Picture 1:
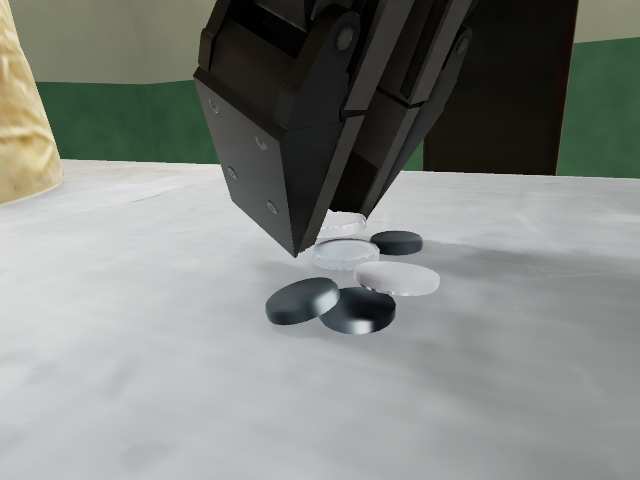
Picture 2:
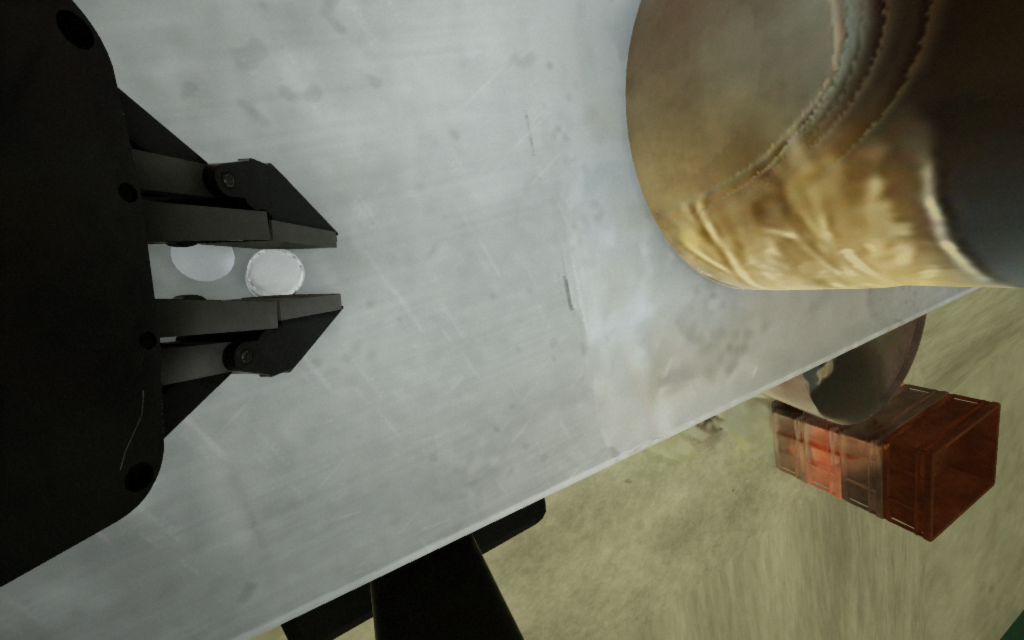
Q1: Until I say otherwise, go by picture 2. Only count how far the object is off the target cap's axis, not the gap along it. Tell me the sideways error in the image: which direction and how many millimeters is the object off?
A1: Right, 2.3 mm

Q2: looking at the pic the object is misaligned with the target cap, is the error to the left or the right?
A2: to the right

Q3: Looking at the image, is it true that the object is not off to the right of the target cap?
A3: No

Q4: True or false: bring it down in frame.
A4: True

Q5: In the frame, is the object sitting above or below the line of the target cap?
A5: Above

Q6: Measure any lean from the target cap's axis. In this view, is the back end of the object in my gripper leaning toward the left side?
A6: No

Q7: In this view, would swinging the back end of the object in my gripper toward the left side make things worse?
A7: No
